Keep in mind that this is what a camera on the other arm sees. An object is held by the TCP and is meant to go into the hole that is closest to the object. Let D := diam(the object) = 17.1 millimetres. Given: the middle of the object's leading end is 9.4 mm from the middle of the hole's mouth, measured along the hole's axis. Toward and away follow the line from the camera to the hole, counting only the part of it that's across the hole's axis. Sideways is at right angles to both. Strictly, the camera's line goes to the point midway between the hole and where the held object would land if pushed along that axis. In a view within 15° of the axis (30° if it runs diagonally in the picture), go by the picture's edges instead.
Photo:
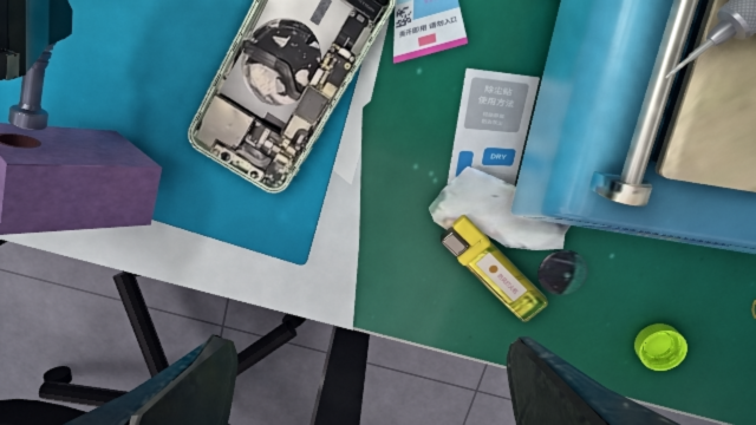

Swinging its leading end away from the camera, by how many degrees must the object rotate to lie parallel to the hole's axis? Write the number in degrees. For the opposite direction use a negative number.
0
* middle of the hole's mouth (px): (17,140)
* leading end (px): (27,124)
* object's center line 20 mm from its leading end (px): (32,87)
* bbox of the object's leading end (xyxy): [8, 119, 46, 130]
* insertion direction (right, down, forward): [-0.31, 0.90, 0.31]
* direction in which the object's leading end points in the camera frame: [-0.31, 0.90, 0.31]
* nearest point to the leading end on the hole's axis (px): (19,123)
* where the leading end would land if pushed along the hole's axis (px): (25,141)
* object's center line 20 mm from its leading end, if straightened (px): (32,87)
